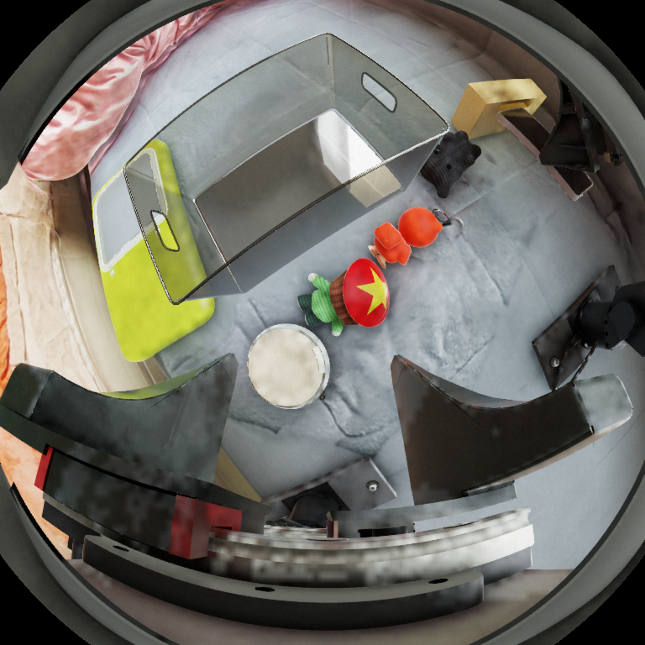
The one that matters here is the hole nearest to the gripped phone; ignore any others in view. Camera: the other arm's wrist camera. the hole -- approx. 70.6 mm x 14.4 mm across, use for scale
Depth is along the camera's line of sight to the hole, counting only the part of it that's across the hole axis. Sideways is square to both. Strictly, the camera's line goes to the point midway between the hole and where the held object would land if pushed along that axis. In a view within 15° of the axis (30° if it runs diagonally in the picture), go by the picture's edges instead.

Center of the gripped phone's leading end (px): [508, 111]
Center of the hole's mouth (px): [515, 106]
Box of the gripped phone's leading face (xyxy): [495, 106, 520, 116]
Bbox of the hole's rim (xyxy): [496, 101, 532, 111]
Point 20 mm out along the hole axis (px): [524, 117]
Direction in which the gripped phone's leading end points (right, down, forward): [-0.52, -0.84, 0.19]
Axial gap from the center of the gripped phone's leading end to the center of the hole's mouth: 4 mm
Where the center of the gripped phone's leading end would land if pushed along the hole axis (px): [506, 108]
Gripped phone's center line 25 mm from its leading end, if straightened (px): [520, 125]
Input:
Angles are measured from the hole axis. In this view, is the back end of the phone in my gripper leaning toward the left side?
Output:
No
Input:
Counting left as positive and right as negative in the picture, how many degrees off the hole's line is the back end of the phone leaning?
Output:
-11°
